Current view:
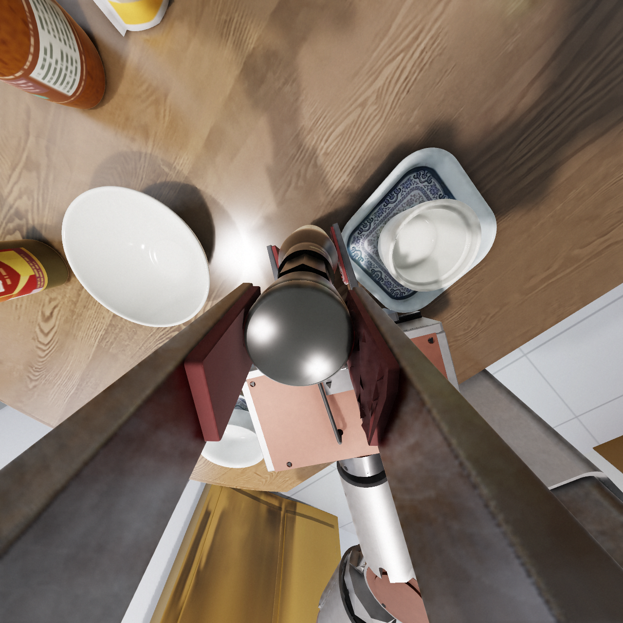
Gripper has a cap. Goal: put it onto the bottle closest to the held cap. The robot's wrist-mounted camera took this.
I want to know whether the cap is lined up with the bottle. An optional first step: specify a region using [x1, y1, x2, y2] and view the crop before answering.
[210, 220, 380, 390]
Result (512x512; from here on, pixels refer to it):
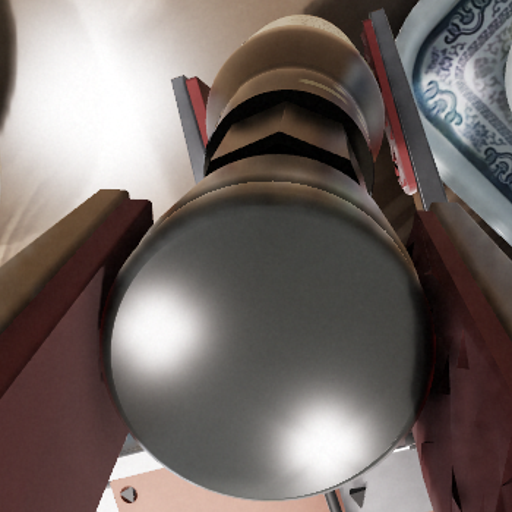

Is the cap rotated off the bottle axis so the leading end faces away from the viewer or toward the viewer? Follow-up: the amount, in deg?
Away, 8°

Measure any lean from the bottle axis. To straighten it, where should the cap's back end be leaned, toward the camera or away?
It should be leaned away from the camera.

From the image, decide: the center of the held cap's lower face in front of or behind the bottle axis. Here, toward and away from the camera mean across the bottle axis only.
Behind
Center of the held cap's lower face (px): [278, 276]
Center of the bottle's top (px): [282, 225]
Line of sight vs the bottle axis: 20°
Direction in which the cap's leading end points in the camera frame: [-0.01, -0.29, 0.96]
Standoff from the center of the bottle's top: 7.0 mm
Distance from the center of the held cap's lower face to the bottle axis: 4.3 mm
